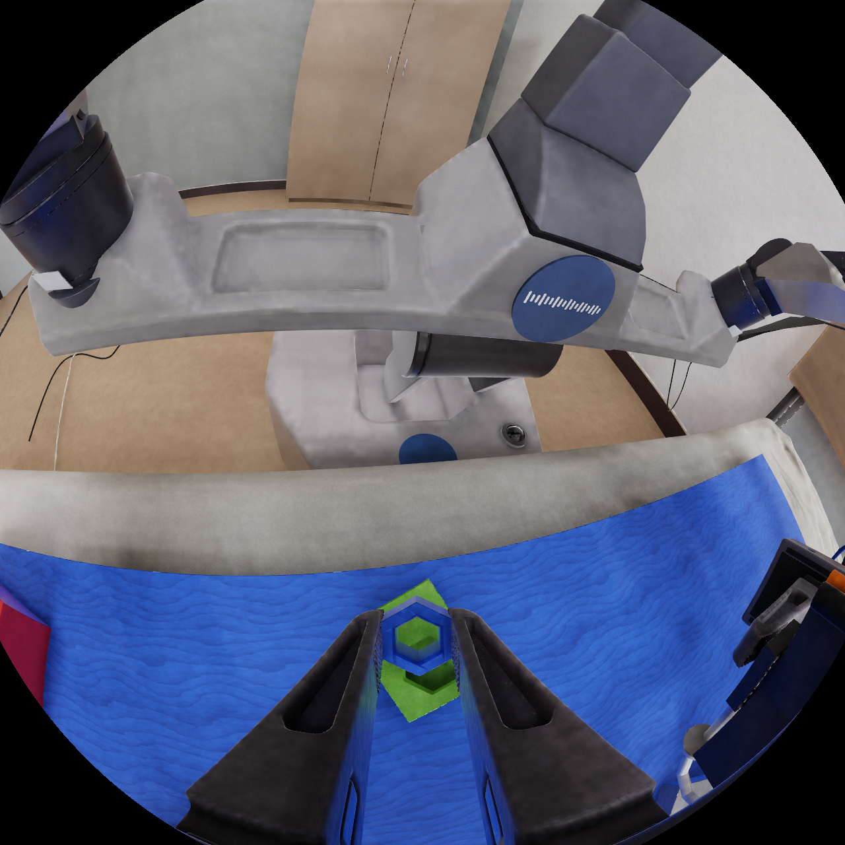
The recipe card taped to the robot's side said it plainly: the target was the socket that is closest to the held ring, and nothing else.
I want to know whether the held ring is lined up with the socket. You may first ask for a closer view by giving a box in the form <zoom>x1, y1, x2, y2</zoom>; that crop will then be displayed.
<zoom>290, 490, 550, 750</zoom>
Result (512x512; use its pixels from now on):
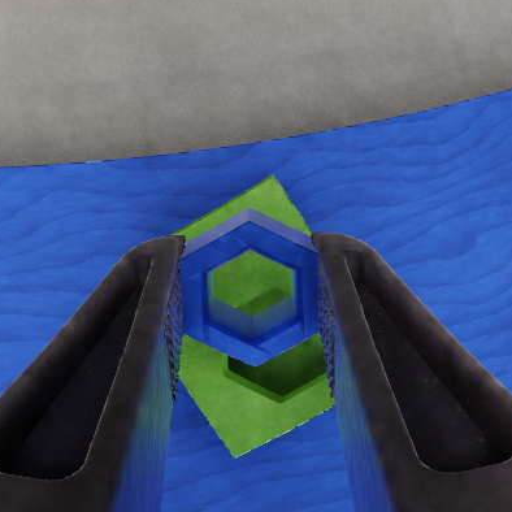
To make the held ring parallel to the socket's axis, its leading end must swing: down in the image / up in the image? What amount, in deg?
down, 14°
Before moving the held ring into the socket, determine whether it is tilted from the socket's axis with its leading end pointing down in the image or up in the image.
up
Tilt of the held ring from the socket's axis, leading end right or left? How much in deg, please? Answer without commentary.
left, 6°
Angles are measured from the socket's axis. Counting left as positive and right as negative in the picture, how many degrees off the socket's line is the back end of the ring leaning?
-6°
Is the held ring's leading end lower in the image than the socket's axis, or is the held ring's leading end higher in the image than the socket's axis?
higher
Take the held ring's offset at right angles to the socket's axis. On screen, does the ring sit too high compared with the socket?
Yes
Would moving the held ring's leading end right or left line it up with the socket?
right
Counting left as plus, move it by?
-1.9 mm
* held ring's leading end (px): (251,274)
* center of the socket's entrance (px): (277,346)
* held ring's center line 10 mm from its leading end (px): (252,292)
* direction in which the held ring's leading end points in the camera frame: [-0.02, 0.35, 0.94]
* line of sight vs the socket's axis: 9°
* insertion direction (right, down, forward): [0.10, 0.56, 0.82]
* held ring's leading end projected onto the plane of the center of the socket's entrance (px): (267,270)
